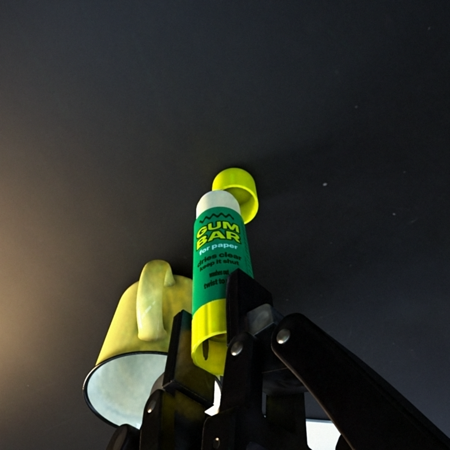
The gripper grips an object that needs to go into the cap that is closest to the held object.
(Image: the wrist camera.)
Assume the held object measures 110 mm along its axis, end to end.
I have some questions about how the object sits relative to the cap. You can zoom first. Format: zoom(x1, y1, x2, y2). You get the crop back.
zoom(150, 180, 320, 350)
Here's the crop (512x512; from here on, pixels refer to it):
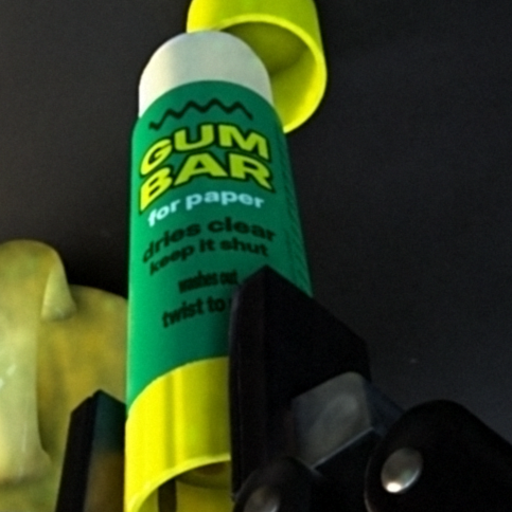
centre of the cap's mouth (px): (254, 79)
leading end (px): (204, 79)
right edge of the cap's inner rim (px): (319, 79)
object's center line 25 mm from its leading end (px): (209, 148)
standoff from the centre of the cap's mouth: 3 mm
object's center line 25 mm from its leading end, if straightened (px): (201, 142)
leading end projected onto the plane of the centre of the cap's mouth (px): (204, 71)
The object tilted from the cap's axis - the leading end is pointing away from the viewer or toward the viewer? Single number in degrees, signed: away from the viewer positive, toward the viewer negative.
-3.5
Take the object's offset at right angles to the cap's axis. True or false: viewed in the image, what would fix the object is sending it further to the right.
True
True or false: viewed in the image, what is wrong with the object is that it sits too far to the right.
False
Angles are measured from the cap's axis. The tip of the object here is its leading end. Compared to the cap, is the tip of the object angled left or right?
Left.
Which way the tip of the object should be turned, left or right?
It should be turned to the right.
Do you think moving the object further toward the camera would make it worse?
Yes
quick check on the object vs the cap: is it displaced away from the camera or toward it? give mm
toward the camera, 2 mm
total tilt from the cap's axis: 4.8°
